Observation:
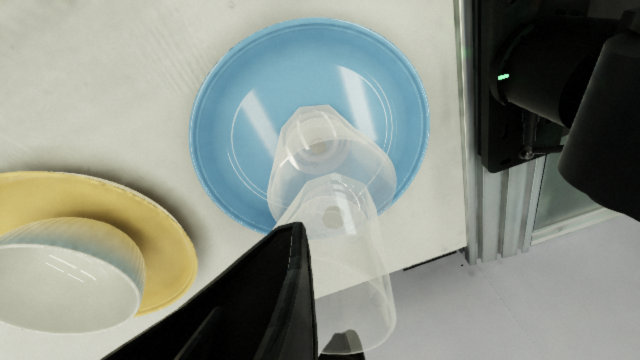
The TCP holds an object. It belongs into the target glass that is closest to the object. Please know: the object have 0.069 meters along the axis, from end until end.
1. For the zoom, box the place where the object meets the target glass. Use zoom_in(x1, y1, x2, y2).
zoom_in(210, 60, 490, 340)
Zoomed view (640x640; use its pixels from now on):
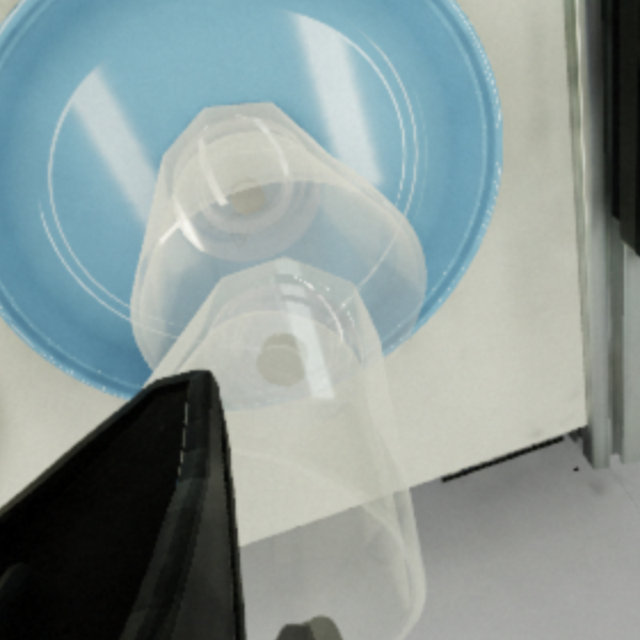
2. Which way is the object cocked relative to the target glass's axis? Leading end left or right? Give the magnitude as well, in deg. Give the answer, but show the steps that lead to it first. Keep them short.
Leading end at (289, 332)
50 mm back along its center line: (254, 485)
If it were straight, that would be at (340, 494)
The difference has a component of 78.6 px left
At about 5.11 px/mm, that's 78.6 / 5.11 = 15.4 mm
Its tail end leans asin(15.4 / 50) = 18° that way, so its leading end points right
Answer: Right, 18 degrees
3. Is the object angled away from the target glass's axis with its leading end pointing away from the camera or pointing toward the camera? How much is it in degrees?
Away, 8 degrees
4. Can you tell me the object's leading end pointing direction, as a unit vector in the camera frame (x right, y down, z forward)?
[0.19, -0.52, 0.84]
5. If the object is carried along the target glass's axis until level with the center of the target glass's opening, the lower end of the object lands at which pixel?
(283, 313)
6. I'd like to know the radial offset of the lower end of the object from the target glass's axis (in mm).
1.0 mm
